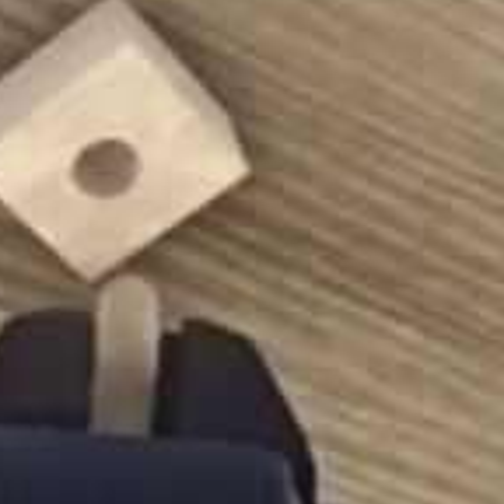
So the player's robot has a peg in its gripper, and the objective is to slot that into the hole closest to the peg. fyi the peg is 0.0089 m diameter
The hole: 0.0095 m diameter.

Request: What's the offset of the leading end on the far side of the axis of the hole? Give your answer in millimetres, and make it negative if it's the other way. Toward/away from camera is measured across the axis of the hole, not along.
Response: 21

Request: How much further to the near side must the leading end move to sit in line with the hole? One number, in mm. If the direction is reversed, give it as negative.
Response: 21

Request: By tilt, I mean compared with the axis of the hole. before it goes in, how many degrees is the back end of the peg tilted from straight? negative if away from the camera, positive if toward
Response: +7.8°

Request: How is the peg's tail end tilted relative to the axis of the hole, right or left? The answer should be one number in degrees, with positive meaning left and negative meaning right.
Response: 8.3

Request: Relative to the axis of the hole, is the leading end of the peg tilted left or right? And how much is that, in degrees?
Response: 8.3° right
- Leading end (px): (128, 300)
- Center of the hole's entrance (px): (107, 170)
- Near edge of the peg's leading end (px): (123, 274)
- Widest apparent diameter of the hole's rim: 67 px
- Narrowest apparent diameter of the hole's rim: 57 px
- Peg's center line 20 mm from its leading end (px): (124, 371)
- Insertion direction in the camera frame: [-0.09, -0.60, 0.79]
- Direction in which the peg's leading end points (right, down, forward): [0.09, -0.52, 0.85]
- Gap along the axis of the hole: 4 mm
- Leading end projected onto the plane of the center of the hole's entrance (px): (124, 283)
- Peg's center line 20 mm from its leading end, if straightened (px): (148, 383)
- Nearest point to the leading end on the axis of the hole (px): (110, 186)
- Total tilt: 11.3°
